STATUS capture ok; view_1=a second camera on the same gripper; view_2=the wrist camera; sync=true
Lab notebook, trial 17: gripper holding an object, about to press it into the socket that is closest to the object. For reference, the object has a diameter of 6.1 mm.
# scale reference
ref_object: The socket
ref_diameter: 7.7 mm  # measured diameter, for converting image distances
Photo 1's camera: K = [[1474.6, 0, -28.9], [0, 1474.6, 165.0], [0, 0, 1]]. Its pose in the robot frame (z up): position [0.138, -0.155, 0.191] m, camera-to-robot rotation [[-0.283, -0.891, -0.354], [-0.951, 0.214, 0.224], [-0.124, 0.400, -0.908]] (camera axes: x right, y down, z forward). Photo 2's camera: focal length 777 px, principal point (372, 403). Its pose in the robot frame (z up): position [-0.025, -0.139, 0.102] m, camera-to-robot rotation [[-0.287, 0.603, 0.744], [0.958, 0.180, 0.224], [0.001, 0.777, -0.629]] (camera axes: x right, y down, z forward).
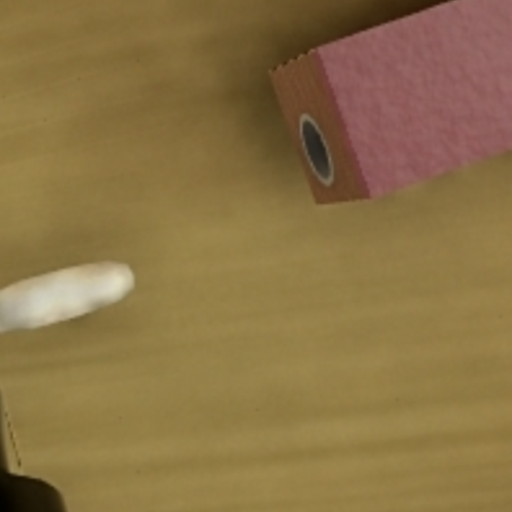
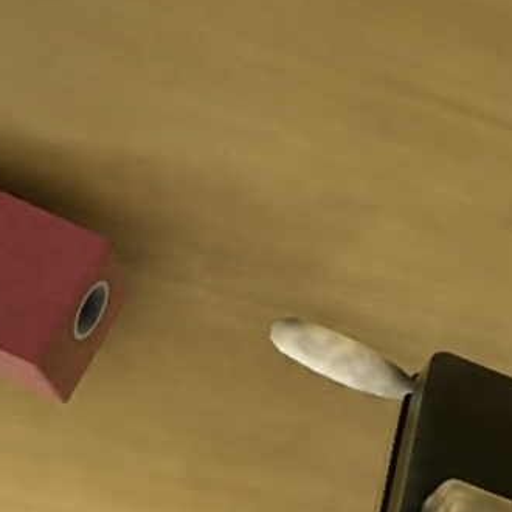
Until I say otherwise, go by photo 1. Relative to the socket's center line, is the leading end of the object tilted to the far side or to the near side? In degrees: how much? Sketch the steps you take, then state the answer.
If it were straight, the object would be seen about 82° from end-on
It's seen about 82° from end-on
Its back end leans 82 - 82 = 0°
Final answer: 0°
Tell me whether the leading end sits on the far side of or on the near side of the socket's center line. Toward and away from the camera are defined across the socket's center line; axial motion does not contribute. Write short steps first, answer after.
Photo 1: leading end at (133, 274), socket at (316, 149)
Photo 2: leading end at (271, 326), socket at (91, 310)
Let g be the gap along the axis, d the offset away from photo 1's camera, and s the offset downward in photo 1
s ≈ 7.1 mm
In photo 1 it looks 26.4 mm out along the axis: 0.96 g + 0.28 d - 0.01 s = 26.4
In photo 2 it looks -8.3 mm across the axis (down is positive): -0.97 d - 0.24 s = -8.3
Solving: g = 25.6 mm, d = 6.8 mm
Final answer: far side
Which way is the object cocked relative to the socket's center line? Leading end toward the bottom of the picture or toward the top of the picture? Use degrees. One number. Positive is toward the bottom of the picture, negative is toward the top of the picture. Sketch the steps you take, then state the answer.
Leading end at (133, 274)
10 mm back along its center line: (57, 296)
If it were straight, that would be at (59, 301)
The difference has a component of 5.2 px toward the top of the picture
At about 8.0 px/mm, that's 5.2 / 8.0 = 0.6 mm
Its back end leans asin(0.6 / 10) = 3° that way, so its leading end points toward the bottom of the picture
Final answer: 3
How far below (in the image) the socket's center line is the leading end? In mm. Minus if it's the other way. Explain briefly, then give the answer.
Leading end at (133, 274), socket at (316, 149)
Gap along the axis ≈ 25.5 mm
Pushed straight in, it lands at (321, 208)
Its miss has a component of 57.0 px toward the bottom of the picture
Scale that way ≈ 8.03 px/mm
Offset = 57.0 / 8.03 = 7.1 mm
Final answer: 7.1
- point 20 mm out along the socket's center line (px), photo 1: (164, 203)
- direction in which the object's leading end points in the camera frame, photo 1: [0.96, -0.27, 0.05]
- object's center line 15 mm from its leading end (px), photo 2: (368, 371)
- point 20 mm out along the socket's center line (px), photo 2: (217, 366)
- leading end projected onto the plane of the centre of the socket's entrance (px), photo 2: (104, 251)
